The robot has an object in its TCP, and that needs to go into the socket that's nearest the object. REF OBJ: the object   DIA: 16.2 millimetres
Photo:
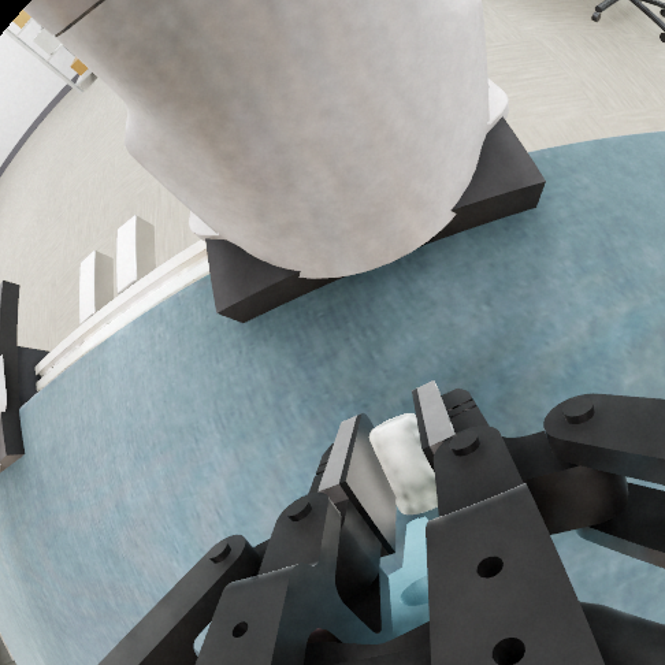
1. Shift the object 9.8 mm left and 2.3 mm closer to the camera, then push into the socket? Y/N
No. Tilt the object's back end 10° farther from the camera, pivoting on its leading end. Then make that move, and guide it straight in.
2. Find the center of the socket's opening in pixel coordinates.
(429, 587)
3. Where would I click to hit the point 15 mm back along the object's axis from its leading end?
(404, 450)
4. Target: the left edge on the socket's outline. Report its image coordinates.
(399, 599)
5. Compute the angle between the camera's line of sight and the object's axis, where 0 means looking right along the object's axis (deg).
67
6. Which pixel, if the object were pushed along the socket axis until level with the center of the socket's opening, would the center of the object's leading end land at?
(460, 569)
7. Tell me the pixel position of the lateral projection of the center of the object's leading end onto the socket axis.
(394, 514)
